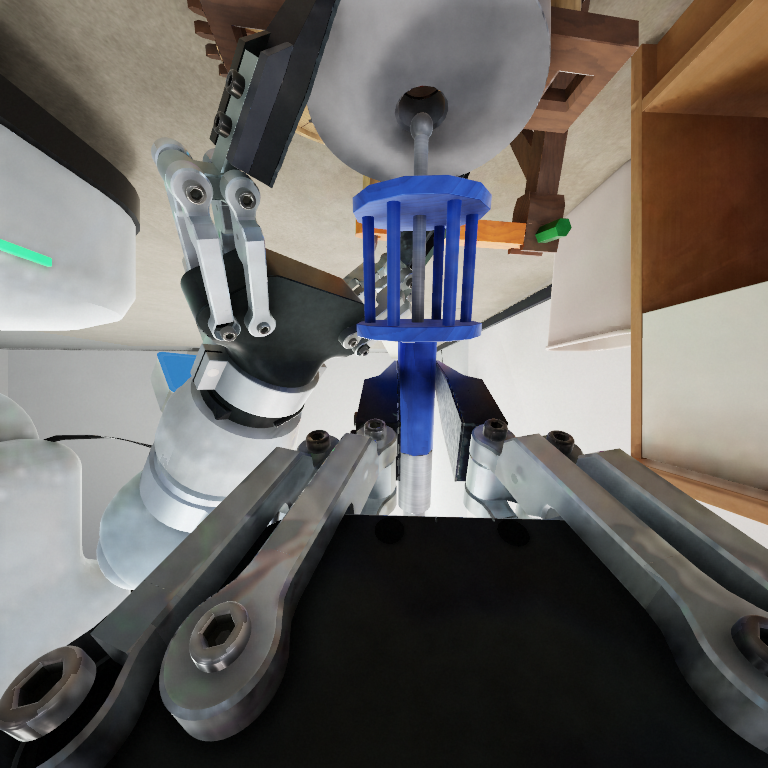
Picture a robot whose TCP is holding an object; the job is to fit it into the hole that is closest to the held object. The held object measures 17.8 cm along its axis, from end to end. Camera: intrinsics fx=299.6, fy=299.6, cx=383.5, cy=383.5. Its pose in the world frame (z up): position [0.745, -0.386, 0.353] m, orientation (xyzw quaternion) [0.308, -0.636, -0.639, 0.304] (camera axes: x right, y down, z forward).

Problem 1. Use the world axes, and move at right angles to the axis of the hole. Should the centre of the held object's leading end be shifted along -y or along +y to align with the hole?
+y
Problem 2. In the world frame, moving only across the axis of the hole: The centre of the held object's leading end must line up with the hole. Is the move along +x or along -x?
-x
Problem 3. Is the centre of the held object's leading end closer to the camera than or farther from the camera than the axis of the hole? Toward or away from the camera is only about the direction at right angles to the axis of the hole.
closer
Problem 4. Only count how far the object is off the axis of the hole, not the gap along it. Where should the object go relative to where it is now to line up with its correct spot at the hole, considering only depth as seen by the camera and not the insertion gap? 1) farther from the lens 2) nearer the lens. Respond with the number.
1
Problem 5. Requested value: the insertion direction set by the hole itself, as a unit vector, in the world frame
[0.00, 0.00, -1.00]
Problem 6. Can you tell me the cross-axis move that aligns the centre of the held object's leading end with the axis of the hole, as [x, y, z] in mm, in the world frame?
[-1.5, 1.2, 0.0]
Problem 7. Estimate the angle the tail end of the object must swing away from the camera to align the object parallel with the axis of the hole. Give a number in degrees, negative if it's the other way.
-15.3
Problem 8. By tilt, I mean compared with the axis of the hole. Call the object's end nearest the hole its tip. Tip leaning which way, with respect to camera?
Toward the camera.
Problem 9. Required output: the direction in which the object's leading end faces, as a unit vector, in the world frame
[0.22, -0.15, -0.96]
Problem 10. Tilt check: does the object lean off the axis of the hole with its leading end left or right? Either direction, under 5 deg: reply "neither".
neither
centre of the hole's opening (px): [421, 111]
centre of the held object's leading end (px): [421, 113]
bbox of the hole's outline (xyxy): [396, 87, 446, 132]
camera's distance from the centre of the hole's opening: 14.4 cm
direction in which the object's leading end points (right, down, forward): [-0.01, -0.96, -0.27]
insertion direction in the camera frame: [0.01, -1.00, 0.00]
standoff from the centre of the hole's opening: 2.5 mm
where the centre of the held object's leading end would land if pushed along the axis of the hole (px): [421, 106]
